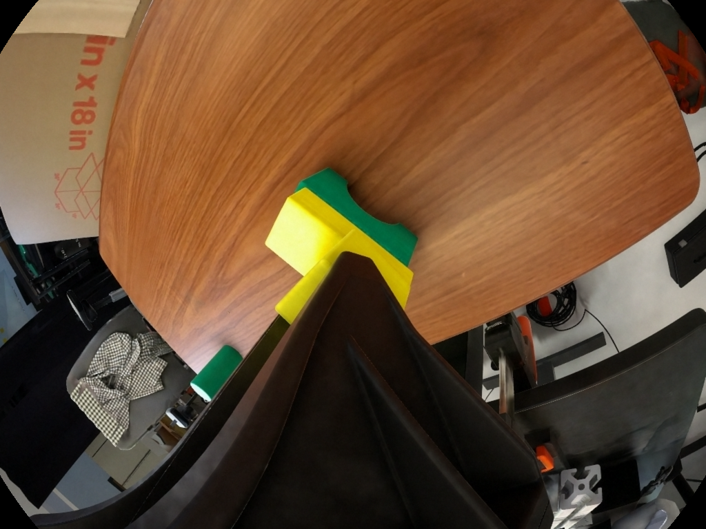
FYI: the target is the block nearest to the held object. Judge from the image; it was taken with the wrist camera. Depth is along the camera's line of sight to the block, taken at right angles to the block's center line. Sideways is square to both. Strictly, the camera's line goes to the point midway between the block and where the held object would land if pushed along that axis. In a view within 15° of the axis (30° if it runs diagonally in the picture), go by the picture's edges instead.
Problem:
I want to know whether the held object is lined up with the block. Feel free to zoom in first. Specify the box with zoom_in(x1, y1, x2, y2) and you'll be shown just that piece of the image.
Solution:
zoom_in(180, 40, 540, 400)
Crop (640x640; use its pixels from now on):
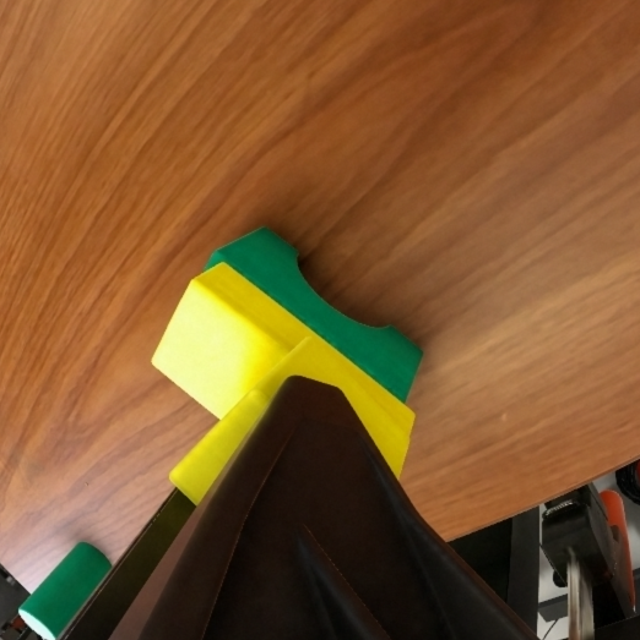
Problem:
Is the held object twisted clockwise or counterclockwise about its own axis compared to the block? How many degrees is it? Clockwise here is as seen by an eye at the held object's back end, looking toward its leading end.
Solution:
Clockwise, 7.1°
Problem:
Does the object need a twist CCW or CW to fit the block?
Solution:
It needs a 7.1° twist CCW.
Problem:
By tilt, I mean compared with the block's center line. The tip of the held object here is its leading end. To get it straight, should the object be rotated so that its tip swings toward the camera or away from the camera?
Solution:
Toward the camera
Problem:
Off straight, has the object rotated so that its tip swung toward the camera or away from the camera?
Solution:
Away from the camera
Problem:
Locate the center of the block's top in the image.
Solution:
(267, 403)
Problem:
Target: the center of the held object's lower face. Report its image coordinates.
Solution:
(317, 424)
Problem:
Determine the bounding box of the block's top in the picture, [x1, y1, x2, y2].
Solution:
[147, 277, 407, 511]
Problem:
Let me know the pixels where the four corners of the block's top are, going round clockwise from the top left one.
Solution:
(190, 277), (407, 449), (334, 511), (147, 363)
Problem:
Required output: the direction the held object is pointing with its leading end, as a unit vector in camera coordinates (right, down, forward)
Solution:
[0.32, -0.42, 0.85]
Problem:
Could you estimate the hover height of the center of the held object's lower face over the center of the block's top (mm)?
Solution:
3.7 mm
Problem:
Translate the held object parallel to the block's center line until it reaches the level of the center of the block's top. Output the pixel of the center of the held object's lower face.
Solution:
(323, 415)
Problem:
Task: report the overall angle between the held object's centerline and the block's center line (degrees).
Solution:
5.6°
